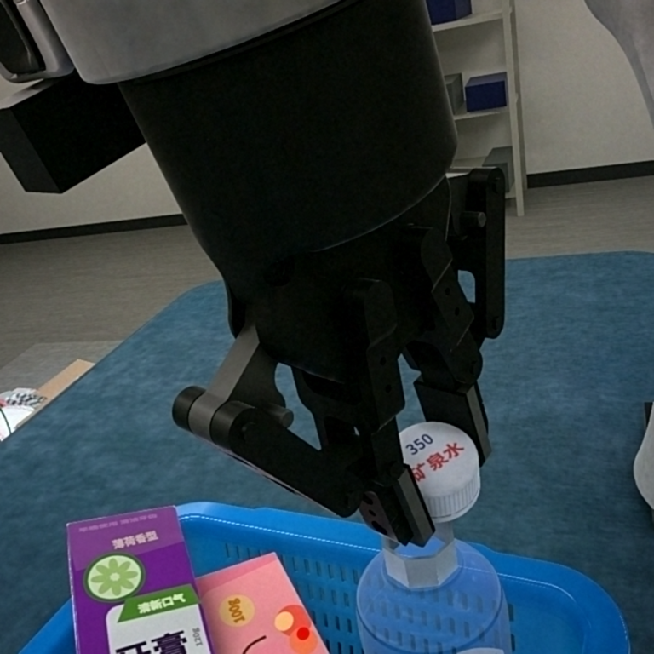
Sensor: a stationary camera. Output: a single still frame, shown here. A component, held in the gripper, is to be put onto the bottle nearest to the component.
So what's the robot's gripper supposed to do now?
Swing the component's top 16.1° farther from the camera, pivoting on its bottom. Move the component 9.1 mm left and 11.6 mm closer to the camera. Then push it straight on.
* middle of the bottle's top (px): x=417, y=532
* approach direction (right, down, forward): [0.19, 0.89, 0.42]
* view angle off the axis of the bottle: 47.1°
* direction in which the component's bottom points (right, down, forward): [0.17, 0.74, 0.65]
